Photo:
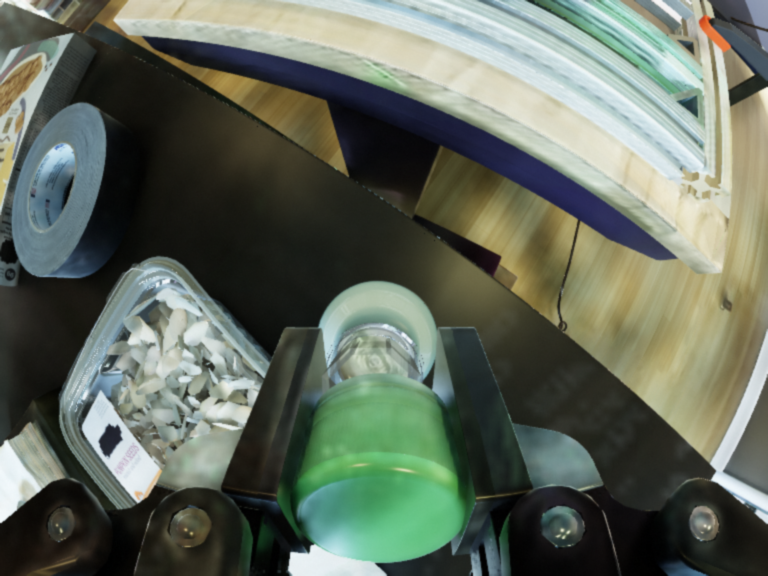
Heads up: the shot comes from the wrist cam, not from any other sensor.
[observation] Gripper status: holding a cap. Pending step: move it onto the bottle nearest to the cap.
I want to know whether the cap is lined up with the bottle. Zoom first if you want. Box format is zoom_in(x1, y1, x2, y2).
zoom_in(240, 246, 570, 576)
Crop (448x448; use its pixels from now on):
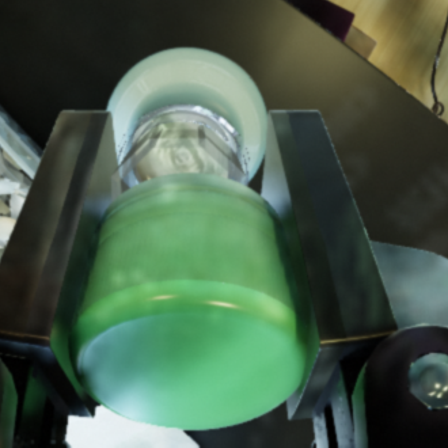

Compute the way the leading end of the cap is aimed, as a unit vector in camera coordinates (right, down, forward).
[0.00, -0.25, 0.97]

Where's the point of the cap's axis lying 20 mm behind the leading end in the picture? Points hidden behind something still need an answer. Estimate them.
(189, 375)

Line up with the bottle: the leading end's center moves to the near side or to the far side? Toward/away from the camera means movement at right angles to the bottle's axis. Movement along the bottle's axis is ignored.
Near side

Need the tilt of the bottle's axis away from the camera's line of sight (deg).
18°

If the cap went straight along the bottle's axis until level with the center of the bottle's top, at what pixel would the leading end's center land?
(190, 234)

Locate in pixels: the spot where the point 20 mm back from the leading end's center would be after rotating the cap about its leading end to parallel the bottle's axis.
(189, 339)

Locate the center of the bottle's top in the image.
(178, 203)

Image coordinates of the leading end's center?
(190, 254)

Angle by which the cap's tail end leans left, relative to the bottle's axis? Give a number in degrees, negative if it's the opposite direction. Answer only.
-1

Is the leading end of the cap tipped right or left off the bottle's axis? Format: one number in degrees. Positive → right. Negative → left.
-1

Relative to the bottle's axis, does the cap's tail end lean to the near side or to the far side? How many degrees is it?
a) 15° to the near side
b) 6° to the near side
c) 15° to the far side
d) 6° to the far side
c

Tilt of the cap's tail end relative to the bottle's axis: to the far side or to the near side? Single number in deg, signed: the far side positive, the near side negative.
+15
